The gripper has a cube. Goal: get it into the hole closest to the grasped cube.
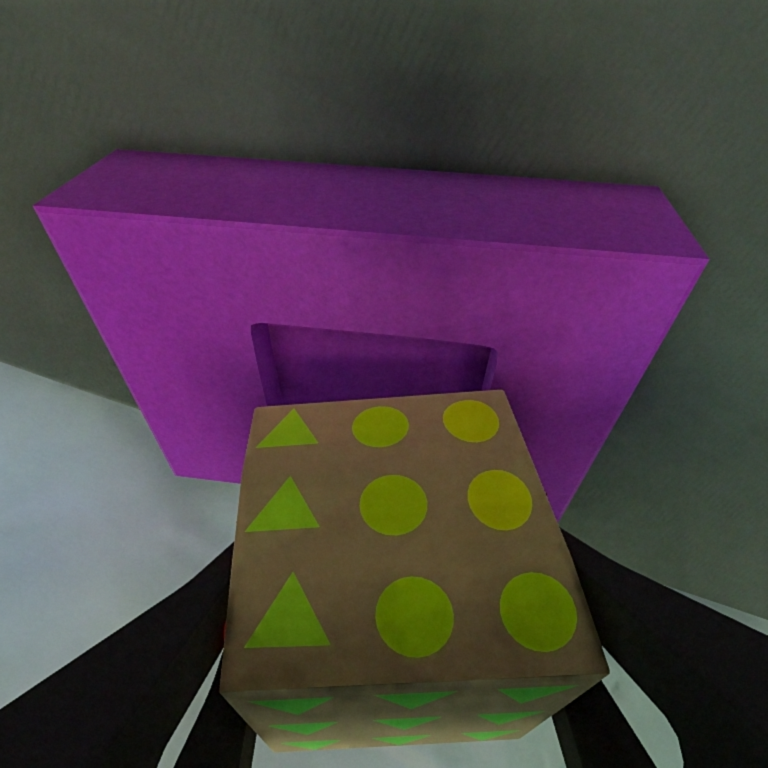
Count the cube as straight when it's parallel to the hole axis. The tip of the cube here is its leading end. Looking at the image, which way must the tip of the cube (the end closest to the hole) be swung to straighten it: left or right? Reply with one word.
right

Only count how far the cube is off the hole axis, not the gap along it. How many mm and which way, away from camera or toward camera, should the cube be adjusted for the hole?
1.6 mm toward the camera.

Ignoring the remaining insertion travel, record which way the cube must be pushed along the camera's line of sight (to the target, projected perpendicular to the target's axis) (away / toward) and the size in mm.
Toward, 1.6 mm

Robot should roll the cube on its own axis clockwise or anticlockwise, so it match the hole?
clockwise

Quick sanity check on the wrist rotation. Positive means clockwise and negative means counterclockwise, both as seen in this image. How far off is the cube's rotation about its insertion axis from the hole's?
-4°

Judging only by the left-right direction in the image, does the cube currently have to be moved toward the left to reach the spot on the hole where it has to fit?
Yes

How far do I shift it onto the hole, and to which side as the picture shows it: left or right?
6.5 mm to the left

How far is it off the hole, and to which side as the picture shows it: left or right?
6.5 mm to the right
